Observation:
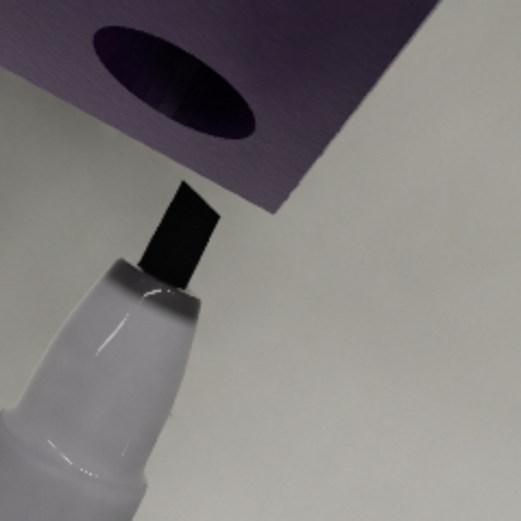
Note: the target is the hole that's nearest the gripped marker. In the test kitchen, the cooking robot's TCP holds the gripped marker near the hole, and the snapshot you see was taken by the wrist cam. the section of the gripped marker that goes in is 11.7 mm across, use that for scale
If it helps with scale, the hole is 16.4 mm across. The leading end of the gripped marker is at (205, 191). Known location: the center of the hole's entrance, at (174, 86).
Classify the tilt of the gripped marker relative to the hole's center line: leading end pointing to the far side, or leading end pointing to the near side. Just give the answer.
near side

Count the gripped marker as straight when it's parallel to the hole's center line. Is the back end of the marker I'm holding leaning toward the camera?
No.
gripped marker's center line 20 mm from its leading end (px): (106, 385)
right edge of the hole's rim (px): (253, 133)
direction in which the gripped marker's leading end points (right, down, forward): [0.46, -0.86, -0.21]
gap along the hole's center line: 7.2 mm
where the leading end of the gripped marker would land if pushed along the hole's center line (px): (241, 121)
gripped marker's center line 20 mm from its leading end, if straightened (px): (101, 389)
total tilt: 15°
